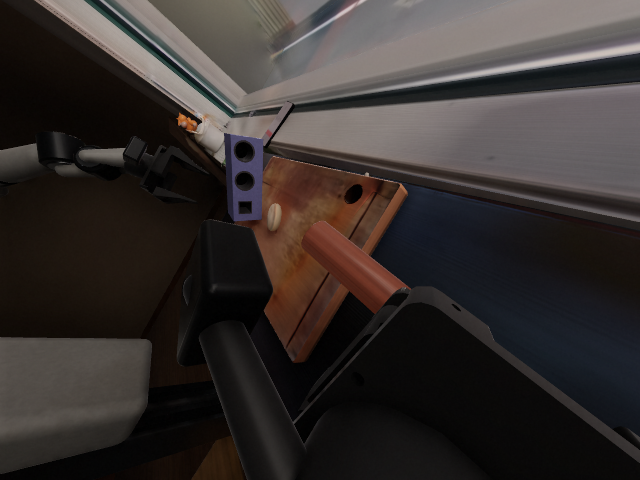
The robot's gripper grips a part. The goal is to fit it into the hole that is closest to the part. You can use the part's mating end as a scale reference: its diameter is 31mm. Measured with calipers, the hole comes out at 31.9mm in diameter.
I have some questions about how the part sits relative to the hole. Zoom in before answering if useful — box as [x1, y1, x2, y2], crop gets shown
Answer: [200, 90, 450, 340]
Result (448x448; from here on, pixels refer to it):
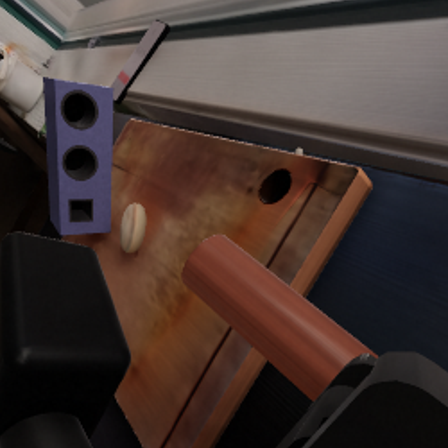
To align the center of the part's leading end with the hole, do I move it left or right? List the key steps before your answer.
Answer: Leading end at (203, 258), hole at (80, 163)
Gap along the axis ≈ 280.9 mm
Pushed straight in, it lands at (66, 151)
Its miss has a component of 11.8 px left
Scale that way ≈ 0.96 px/mm
Offset = 11.8 / 0.96 = 12.3 mm
Answer: Right
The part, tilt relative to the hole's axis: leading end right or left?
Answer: Left
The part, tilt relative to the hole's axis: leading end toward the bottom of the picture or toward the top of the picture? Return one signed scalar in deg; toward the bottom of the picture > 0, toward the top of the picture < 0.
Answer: -19
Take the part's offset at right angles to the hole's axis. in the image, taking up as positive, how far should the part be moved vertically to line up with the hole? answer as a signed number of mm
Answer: -14.1 mm
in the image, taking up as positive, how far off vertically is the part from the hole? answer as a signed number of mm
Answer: +14.1 mm
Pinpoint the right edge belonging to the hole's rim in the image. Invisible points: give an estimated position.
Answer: (95, 161)
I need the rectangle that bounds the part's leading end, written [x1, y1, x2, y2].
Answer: [179, 232, 225, 283]
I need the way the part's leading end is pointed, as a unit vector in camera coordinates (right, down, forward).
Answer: [-0.71, -0.60, 0.38]
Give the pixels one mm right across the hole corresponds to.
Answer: 0.9
